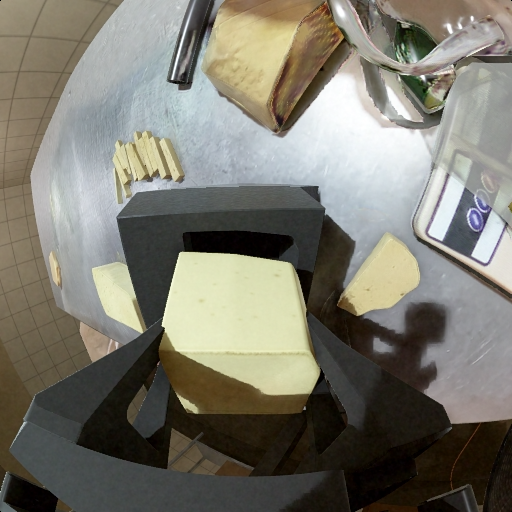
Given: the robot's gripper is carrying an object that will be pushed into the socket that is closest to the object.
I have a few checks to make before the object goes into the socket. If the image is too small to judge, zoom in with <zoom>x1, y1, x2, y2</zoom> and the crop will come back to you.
<zoom>60, 180, 320, 440</zoom>
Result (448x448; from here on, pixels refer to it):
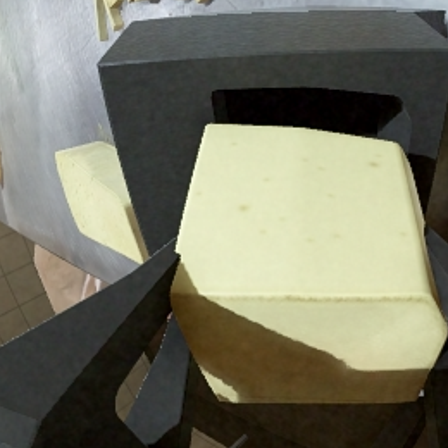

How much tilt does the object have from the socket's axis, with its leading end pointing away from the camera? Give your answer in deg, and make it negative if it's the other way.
3

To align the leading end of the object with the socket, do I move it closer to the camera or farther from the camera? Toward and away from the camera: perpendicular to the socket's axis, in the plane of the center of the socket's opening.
Closer

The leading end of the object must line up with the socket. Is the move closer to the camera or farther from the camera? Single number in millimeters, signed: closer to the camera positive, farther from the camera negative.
6.9

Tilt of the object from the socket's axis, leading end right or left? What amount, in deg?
Right, 9 degrees

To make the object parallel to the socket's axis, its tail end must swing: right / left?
Right

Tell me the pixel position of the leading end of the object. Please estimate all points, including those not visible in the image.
(311, 192)

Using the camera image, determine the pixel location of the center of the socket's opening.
(316, 155)

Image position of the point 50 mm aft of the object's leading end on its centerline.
(306, 325)

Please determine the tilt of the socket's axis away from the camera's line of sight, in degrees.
35 degrees

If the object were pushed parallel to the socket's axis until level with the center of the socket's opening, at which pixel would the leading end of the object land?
(307, 174)

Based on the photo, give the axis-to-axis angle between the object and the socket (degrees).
9 degrees
